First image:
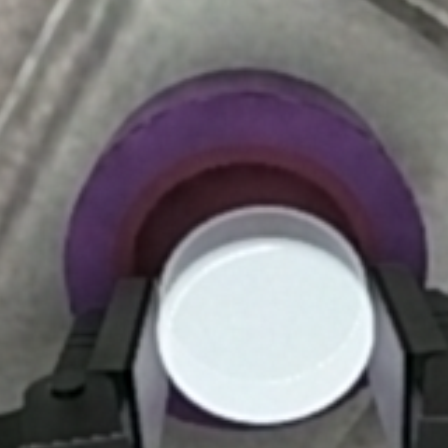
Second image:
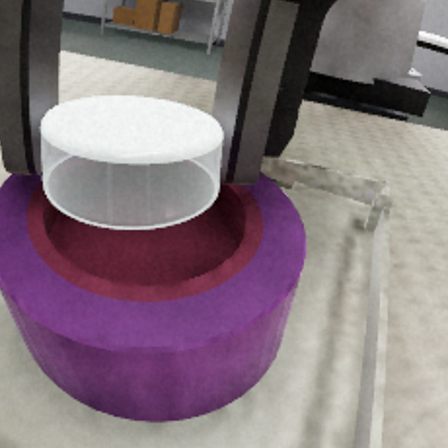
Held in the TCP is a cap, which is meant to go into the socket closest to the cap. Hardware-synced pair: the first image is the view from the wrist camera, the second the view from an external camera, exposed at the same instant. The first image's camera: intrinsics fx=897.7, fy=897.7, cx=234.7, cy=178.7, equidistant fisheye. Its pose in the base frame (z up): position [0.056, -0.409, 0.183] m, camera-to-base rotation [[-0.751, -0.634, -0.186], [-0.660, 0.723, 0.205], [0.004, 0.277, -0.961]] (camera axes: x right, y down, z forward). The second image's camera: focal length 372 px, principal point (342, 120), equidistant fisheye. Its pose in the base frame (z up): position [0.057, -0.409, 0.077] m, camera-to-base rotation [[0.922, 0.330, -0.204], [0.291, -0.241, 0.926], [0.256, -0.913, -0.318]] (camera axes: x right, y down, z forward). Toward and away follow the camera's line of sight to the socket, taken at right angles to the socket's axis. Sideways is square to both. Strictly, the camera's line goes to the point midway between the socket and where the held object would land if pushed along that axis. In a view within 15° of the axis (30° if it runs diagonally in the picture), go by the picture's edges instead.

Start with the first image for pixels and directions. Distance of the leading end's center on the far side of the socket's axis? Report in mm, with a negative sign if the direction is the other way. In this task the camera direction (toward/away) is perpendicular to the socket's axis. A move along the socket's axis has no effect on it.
+3.4
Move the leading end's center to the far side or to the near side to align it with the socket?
Near side
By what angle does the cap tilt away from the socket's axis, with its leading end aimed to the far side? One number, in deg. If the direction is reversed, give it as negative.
-6
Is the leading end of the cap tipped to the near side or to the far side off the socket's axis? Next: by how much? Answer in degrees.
Near side, 6°
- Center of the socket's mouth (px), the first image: (246, 275)
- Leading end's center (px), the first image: (263, 300)
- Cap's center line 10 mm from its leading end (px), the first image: (265, 330)
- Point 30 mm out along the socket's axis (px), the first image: (249, 349)
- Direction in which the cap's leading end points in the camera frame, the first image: [-0.01, -0.38, 0.92]
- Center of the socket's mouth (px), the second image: (144, 206)
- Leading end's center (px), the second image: (131, 179)
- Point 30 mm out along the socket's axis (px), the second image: (152, 60)
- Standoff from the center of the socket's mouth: 4.2 mm
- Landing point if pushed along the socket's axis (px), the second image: (131, 196)
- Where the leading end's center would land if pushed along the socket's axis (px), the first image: (262, 291)
